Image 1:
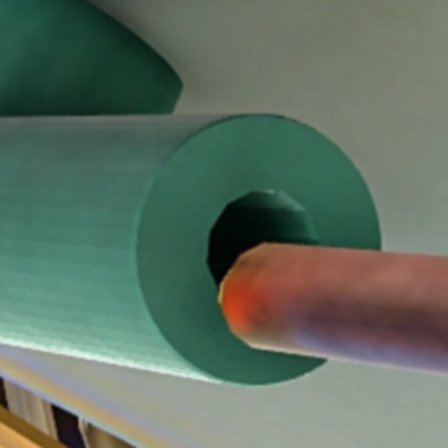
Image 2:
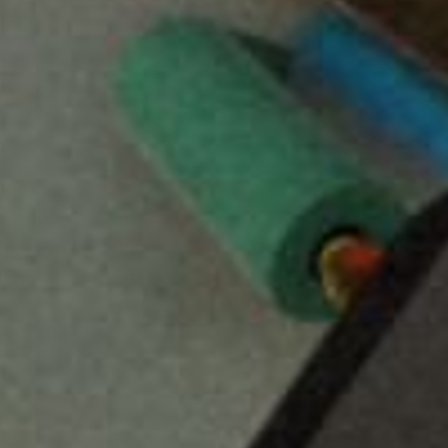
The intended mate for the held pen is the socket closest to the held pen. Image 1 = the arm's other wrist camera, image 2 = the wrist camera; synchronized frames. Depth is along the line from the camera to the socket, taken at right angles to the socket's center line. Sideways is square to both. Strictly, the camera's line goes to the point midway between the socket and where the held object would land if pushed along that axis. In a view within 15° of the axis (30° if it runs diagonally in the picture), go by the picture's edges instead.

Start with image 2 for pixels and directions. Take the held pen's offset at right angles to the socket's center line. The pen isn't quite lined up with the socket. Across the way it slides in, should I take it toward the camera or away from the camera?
away

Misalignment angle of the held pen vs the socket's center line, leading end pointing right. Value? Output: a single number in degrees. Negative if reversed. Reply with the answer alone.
1
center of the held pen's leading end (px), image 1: x=249, y=293
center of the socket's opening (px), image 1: x=264, y=251
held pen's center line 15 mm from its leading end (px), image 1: x=350, y=305
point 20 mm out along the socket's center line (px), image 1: x=394, y=261
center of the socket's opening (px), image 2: x=340, y=254
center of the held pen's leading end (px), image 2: x=337, y=255
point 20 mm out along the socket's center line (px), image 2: x=423, y=338
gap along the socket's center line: 4.1 mm
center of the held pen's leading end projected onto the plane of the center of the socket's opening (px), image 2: x=322, y=239
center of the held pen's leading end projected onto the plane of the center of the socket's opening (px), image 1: x=224, y=291

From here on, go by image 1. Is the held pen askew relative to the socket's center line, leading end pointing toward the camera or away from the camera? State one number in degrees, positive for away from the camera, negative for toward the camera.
-1
